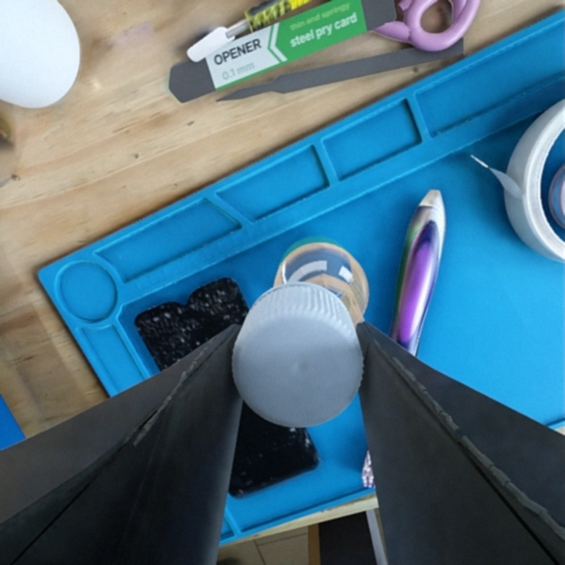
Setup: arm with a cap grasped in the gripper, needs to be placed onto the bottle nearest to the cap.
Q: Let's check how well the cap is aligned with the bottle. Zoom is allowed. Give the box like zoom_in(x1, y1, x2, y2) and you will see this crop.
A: zoom_in(160, 180, 410, 430)
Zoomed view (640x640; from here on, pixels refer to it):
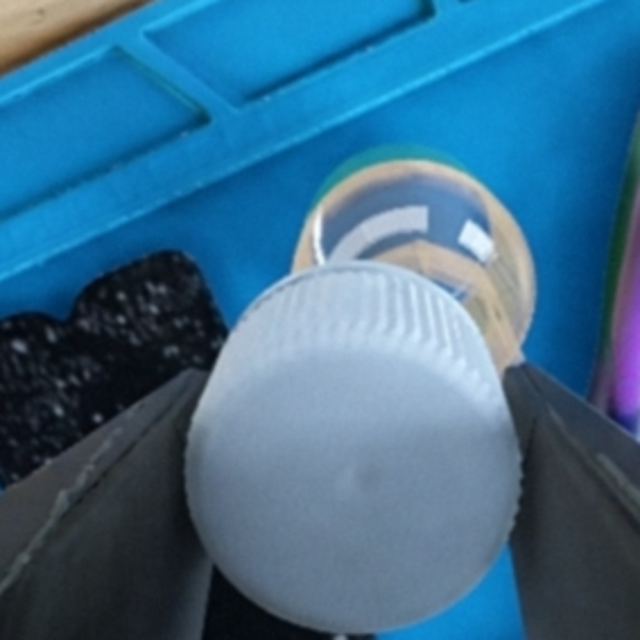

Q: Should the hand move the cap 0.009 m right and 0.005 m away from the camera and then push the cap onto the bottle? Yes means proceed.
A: Yes. It's already straight, so go ahead.
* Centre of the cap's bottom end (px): (355, 393)
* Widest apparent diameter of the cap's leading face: 277 px
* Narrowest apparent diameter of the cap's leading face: 257 px
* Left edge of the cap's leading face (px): (220, 406)
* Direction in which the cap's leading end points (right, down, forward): [0.06, -0.24, 0.97]
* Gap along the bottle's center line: 0.023 m
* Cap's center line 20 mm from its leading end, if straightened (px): (354, 469)
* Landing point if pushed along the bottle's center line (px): (356, 335)
